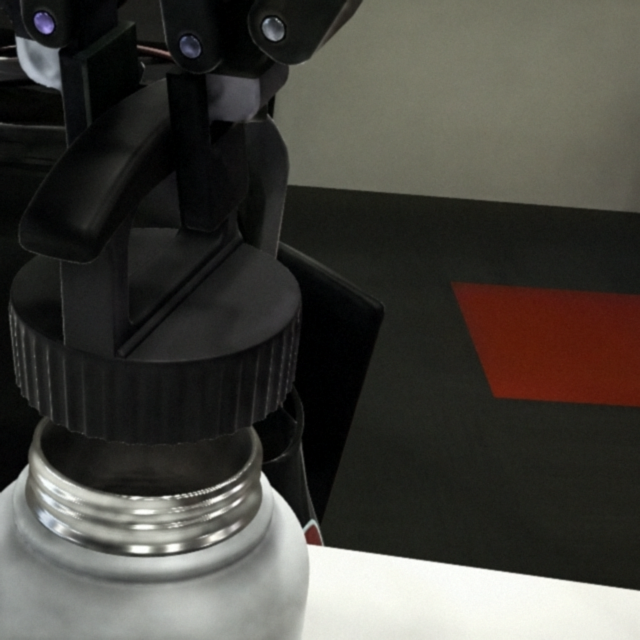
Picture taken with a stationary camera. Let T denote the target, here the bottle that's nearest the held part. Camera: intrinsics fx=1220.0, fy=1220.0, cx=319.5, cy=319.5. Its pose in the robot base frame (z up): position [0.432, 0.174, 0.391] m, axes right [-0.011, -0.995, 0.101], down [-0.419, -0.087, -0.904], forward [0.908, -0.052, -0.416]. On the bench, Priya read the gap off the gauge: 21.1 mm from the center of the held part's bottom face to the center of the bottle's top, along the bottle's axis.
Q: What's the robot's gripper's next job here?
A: Tilt the held part's top 4° further from the camera, pivoting on its bottom. Move the held part 1.5 mm to the left and 2.3 mm further from the camera. Then guide it straight on.
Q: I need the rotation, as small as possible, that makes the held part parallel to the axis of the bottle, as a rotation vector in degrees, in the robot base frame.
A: [2, 4, 0]
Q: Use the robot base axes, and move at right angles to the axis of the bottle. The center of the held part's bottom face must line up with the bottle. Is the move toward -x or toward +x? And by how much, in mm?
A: +x, 2.1 mm
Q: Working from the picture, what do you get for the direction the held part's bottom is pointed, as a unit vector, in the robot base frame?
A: [0.07, -0.03, -1.00]
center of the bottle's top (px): (147, 436)
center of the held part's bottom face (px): (157, 367)
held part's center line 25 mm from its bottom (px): (158, 277)
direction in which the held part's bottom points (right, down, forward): [-0.07, 0.87, 0.48]
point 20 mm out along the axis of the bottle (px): (150, 367)
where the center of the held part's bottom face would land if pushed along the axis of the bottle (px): (153, 441)
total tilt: 4°
